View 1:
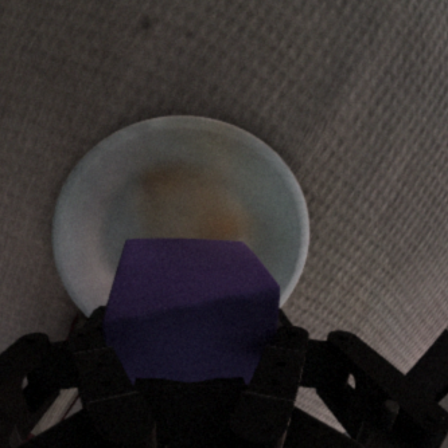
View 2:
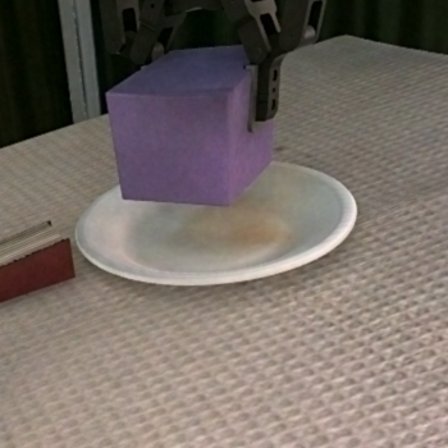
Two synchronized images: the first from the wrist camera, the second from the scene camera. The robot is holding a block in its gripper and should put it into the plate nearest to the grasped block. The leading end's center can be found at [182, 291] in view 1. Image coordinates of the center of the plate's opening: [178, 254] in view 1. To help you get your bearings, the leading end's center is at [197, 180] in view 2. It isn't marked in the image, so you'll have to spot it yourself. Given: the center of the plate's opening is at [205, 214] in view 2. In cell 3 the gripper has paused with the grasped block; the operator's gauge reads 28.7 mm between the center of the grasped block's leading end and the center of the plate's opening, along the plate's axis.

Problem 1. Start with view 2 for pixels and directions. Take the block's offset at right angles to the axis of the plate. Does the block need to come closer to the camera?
No.
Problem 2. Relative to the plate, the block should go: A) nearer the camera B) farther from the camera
B
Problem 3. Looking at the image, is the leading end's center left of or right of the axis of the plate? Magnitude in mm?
Left, 3 mm
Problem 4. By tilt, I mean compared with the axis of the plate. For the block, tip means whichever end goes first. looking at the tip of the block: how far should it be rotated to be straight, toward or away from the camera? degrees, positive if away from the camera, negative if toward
-2°
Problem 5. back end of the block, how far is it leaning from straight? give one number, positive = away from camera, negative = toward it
-2°
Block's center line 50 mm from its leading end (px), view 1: [185, 353]
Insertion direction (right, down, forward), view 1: [0.00, -0.47, 0.88]
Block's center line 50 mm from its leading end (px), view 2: [191, 105]
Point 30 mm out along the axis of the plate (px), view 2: [203, 171]
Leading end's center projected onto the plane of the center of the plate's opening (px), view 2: [200, 221]
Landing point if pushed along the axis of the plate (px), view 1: [181, 268]
